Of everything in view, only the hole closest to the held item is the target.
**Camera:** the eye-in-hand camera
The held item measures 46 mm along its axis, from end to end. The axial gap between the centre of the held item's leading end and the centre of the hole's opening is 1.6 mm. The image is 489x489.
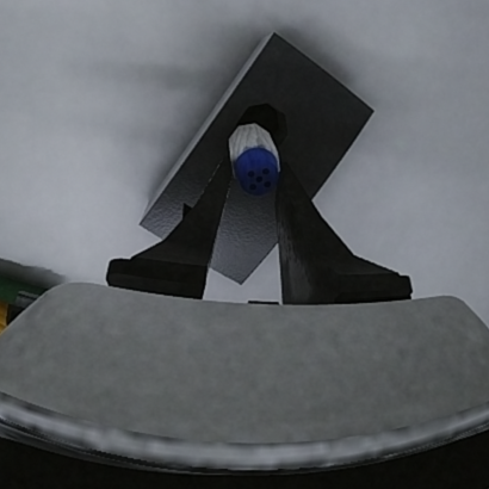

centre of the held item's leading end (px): x=249, y=142
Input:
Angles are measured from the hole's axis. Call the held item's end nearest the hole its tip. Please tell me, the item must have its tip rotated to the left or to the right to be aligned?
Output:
To the left.
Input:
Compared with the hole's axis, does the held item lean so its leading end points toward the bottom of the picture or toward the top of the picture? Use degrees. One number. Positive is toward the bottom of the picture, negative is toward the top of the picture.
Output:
-8
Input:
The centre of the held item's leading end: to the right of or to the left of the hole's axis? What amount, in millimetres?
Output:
7.3 mm left
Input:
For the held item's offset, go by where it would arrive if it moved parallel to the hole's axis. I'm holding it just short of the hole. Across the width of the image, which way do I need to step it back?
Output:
To the right.
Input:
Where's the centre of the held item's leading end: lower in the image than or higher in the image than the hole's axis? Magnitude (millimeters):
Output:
7.3 mm lower
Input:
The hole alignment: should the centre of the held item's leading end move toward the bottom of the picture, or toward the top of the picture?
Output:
up
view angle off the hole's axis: 13°
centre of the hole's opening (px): x=262, y=129
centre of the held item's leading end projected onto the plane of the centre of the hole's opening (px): x=249, y=142
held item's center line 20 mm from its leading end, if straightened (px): x=254, y=150
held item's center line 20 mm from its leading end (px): x=253, y=156
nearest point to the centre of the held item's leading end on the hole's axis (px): x=263, y=129
